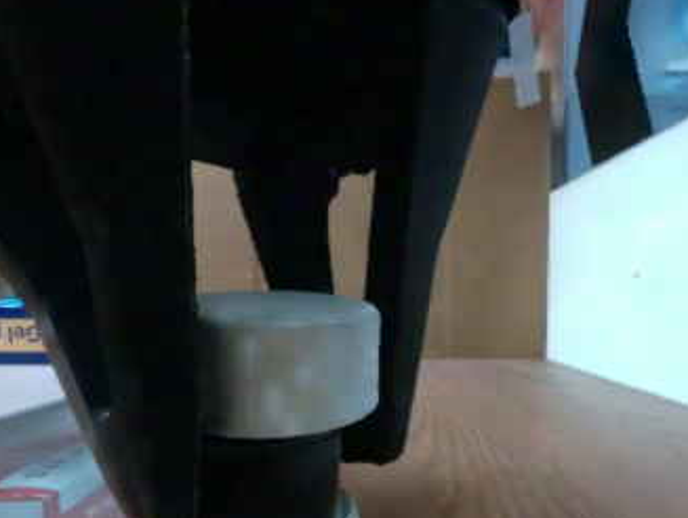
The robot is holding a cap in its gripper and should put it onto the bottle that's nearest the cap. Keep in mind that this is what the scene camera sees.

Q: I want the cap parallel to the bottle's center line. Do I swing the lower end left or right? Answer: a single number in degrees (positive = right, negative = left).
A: 1
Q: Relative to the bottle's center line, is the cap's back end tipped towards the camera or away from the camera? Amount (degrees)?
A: towards, 8°
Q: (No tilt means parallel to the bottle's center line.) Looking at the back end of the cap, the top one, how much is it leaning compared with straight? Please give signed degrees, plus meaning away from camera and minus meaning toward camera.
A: -8°
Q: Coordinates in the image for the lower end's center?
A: (273, 396)
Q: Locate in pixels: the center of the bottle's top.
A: (254, 427)
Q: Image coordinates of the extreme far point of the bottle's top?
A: (255, 409)
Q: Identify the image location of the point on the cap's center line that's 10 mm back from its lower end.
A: (273, 329)
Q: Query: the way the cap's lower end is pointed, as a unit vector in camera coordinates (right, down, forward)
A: [-0.05, 0.99, 0.16]
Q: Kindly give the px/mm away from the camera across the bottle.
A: 1.7
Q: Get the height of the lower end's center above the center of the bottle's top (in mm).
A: 4 mm
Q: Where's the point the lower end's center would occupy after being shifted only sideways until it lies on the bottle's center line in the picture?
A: (253, 397)
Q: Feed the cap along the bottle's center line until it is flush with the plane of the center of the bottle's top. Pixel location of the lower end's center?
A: (273, 426)
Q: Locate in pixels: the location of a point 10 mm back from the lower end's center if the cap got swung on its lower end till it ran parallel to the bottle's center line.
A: (272, 328)
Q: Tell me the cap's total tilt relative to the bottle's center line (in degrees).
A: 8°
